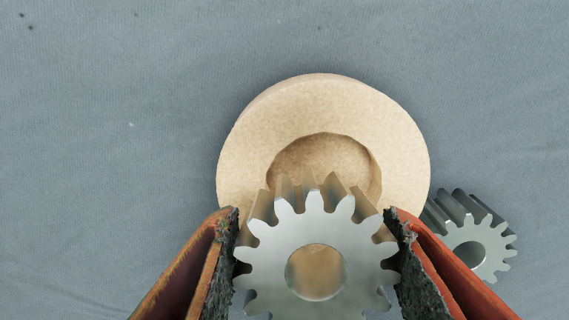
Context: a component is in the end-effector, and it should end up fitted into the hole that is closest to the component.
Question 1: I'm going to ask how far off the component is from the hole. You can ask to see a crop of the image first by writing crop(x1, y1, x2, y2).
crop(200, 20, 500, 320)
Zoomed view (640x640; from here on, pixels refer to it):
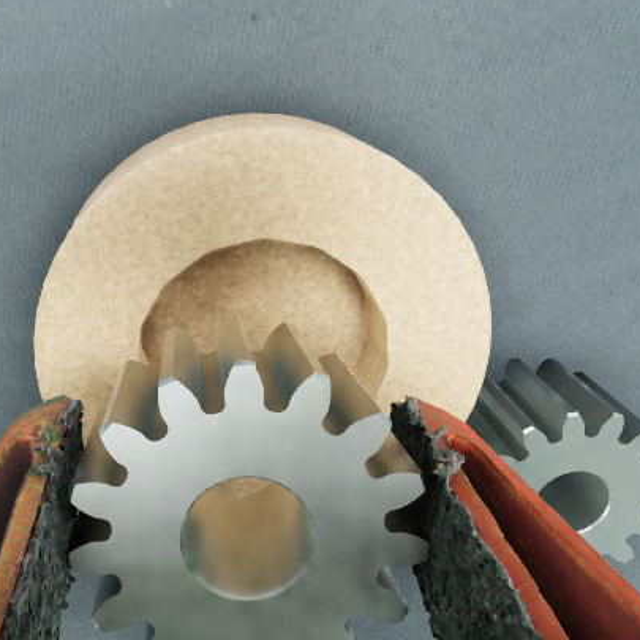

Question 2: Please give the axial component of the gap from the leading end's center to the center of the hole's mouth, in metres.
0.0275 m

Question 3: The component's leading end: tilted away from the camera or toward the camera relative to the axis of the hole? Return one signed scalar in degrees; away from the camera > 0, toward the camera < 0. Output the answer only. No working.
9.9

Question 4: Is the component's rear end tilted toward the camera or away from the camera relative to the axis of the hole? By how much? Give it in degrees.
toward, 9.9°

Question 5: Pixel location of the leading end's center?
(233, 450)

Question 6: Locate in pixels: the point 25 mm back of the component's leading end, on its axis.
(247, 538)

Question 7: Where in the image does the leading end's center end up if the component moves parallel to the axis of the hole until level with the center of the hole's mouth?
(221, 368)

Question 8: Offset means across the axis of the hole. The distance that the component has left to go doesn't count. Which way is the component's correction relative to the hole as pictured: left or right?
Right

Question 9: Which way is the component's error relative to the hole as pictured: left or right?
Left

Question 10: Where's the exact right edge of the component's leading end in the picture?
(372, 422)

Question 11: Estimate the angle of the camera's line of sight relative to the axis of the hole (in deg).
26.8°

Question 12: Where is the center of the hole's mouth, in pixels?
(262, 360)

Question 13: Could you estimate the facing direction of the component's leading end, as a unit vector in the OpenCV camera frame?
[0.01, -0.19, 0.98]
